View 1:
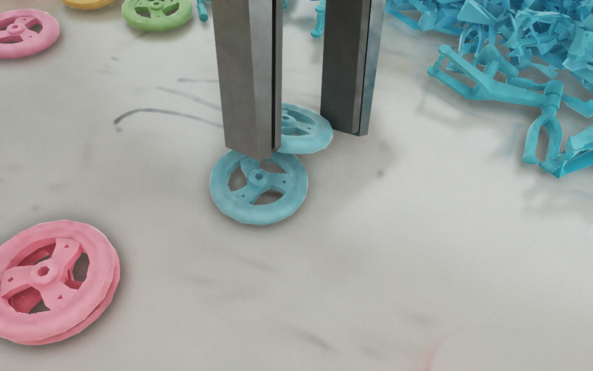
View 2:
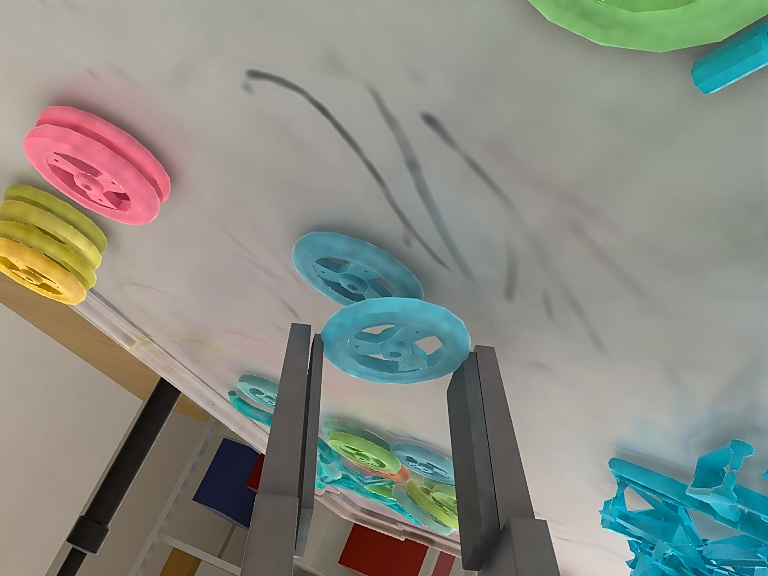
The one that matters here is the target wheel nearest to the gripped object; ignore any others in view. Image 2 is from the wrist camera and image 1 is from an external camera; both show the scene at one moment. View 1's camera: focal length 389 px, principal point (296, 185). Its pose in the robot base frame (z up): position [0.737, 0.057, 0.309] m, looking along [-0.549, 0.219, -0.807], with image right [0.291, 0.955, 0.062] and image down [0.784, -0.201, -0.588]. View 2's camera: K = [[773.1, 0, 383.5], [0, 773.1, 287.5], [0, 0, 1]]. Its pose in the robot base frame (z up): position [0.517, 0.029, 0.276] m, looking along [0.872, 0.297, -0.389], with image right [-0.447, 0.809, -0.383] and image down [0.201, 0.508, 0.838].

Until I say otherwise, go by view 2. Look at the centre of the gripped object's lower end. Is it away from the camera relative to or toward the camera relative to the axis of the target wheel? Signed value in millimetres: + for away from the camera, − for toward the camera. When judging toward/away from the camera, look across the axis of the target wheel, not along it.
-5
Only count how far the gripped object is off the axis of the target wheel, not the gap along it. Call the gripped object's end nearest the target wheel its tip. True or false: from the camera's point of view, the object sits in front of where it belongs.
True
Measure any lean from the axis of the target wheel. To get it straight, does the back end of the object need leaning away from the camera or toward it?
Away from the camera
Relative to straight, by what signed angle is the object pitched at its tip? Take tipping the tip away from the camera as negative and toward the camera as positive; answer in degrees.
-13°
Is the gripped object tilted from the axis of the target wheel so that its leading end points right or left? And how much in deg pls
left, 18 deg
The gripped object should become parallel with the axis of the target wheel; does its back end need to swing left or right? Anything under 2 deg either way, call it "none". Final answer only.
left
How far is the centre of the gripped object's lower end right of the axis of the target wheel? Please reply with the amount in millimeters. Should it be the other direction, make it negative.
12
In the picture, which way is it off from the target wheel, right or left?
right
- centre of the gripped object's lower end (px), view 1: (282, 132)
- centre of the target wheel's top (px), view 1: (258, 176)
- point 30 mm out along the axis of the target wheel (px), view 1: (256, 102)
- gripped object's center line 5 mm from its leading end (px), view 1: (285, 117)
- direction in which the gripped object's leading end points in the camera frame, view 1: [-0.18, 0.83, 0.53]
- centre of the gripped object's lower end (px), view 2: (395, 333)
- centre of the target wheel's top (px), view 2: (352, 287)
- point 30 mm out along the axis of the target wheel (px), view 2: (292, 411)
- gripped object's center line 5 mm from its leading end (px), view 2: (395, 354)
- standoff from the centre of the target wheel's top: 7 mm
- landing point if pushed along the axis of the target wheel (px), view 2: (409, 302)
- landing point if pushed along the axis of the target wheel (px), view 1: (282, 148)
